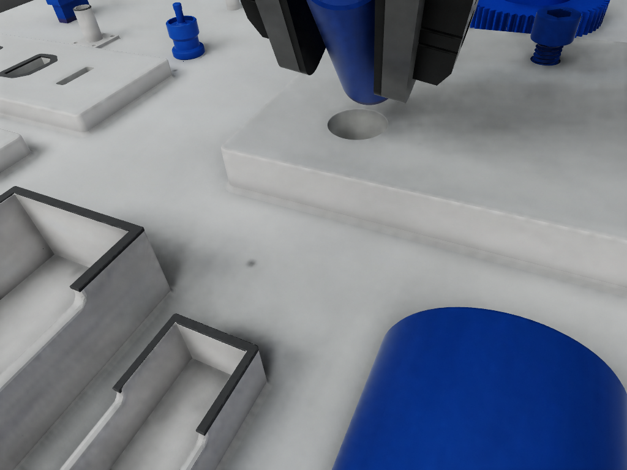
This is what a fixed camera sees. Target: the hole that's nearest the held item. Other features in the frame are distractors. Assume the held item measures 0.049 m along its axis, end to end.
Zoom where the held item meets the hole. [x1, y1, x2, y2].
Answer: [290, 0, 500, 210]
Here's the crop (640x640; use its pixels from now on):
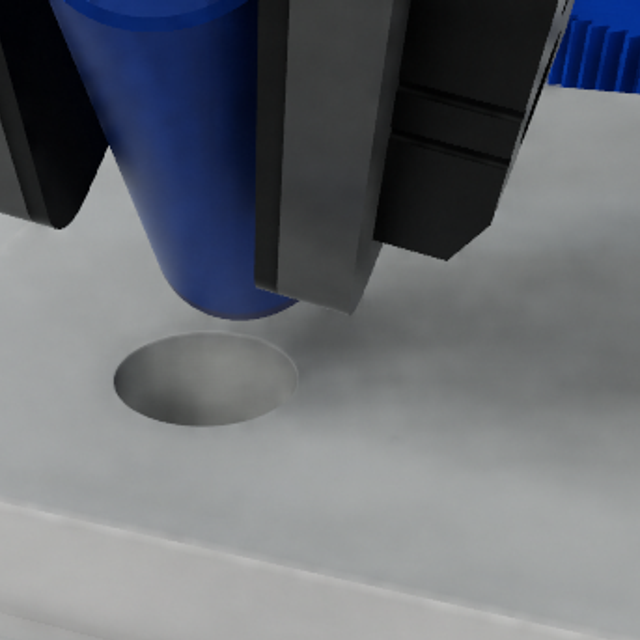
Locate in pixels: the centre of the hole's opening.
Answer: (205, 376)
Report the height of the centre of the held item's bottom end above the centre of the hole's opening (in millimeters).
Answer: 13.0 mm
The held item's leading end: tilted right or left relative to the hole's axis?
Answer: right
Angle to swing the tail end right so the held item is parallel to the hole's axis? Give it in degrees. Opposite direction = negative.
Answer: 6
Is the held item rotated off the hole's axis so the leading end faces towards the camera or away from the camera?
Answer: away
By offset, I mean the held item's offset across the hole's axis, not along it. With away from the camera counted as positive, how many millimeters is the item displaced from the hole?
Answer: 2.0 mm
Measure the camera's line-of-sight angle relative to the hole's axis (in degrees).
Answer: 60°
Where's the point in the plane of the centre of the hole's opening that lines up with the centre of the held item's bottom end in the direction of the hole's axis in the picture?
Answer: (243, 364)
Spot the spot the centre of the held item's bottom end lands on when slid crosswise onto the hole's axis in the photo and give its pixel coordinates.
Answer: (205, 241)
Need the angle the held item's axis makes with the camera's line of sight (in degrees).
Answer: 22°
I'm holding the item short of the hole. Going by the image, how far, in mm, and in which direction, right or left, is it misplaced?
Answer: 3.5 mm, right
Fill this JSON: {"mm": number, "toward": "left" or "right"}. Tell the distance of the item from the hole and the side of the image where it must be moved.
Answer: {"mm": 3.5, "toward": "left"}
